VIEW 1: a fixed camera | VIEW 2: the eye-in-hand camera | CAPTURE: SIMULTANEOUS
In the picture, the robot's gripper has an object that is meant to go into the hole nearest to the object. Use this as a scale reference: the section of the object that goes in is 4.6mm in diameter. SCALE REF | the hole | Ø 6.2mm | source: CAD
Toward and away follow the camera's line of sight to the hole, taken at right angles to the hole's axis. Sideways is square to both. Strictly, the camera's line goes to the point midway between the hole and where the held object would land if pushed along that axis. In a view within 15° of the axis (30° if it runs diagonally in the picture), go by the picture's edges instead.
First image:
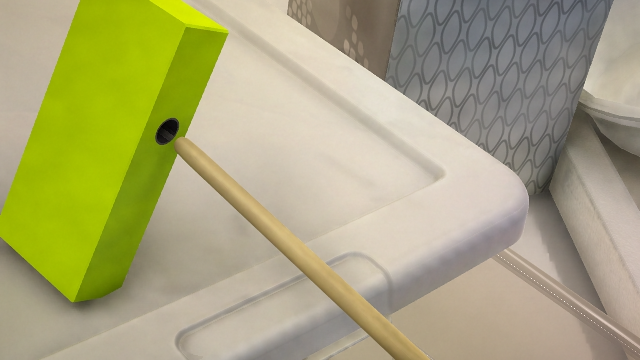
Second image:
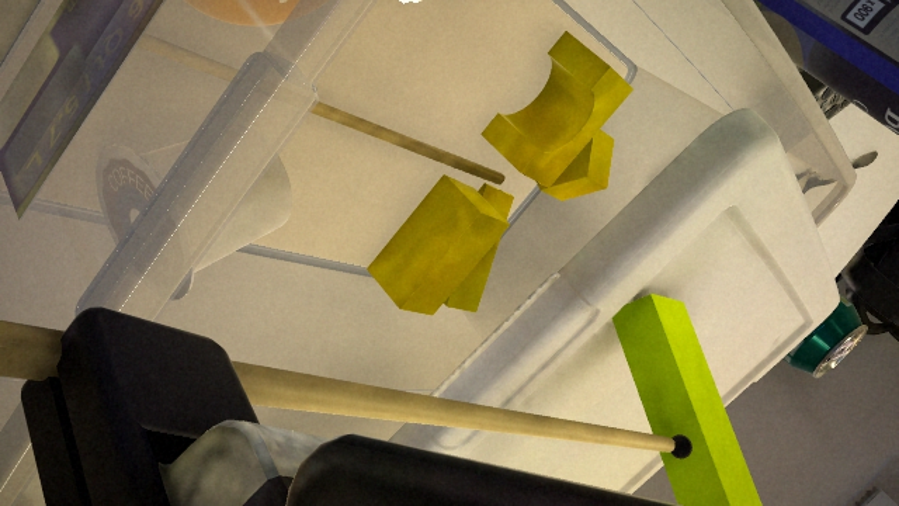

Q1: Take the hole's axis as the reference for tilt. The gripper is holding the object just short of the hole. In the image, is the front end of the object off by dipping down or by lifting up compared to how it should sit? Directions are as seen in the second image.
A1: down
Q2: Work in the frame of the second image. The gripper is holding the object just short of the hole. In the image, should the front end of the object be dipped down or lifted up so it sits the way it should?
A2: up
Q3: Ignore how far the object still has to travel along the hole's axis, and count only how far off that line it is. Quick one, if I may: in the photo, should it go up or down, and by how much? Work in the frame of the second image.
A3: Down, 1.0 mm
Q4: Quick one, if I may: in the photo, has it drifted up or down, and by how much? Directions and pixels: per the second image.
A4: Up, 1.0 mm
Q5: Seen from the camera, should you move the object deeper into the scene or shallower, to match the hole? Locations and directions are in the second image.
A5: Shallower
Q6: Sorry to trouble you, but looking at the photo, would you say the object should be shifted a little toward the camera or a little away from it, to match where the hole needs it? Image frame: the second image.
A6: toward
